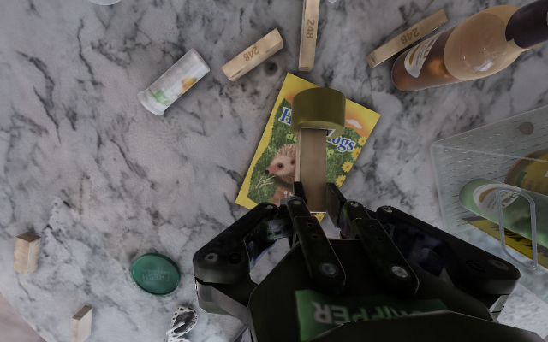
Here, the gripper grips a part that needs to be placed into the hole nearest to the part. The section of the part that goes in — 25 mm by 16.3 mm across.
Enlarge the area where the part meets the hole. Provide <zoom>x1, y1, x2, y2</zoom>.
<zoom>260, 110, 380, 230</zoom>
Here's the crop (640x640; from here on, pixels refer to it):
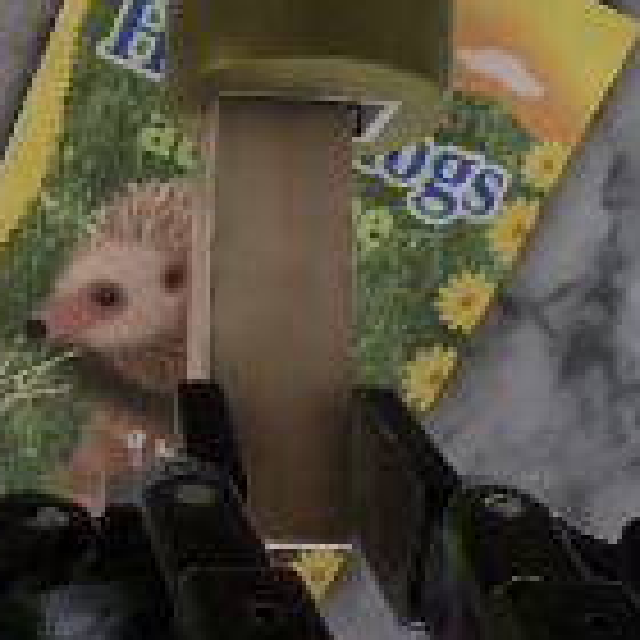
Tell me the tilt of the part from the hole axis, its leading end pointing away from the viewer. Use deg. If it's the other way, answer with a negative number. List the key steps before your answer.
If it were straight, the part would be seen about 69° from end-on
It's seen about 65° from end-on
Its rear end leans 69 - 65 = 4° toward the viewer, so its leading end points away from the viewer
Answer: 4
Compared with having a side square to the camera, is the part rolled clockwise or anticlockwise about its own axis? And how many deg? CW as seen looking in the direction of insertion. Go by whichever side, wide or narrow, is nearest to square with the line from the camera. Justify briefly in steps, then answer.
Across its leading end, its midline runs from (206, 111) to (338, 123)
Square to the camera, that would run from (204, 120) to (342, 114)
So it's rolled about 18° clockwise
Answer: clockwise, 18 deg
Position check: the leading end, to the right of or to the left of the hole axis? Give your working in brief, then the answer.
Leading end at (272, 117), hole at (300, 116)
Gap along the axis ≈ 1.3 mm
Pushed straight in, it lands at (273, 110)
Its miss has a component of 27.9 px to the left
Scale that way ≈ 5.59 px/mm
Offset = 27.9 / 5.59 = 5.0 mm
Answer: left
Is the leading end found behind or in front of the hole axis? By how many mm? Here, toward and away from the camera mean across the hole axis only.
Unclear from this view: probably between 9.0 mm in front and 1.0 mm behind. I'd look again from closer, or from another side.
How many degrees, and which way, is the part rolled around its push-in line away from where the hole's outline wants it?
8° clockwise.
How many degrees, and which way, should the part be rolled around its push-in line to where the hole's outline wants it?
8° counterclockwise.
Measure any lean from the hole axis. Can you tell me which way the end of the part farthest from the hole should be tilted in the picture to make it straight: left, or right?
Left
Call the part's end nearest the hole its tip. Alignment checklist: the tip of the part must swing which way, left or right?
right
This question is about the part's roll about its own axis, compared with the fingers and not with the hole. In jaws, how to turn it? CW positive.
-7°
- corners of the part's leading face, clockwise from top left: (218, 91), (355, 104), (321, 141), (195, 130)
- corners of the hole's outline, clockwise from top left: (235, 93), (386, 104), (360, 138), (222, 127)
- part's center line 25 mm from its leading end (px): (273, 249)
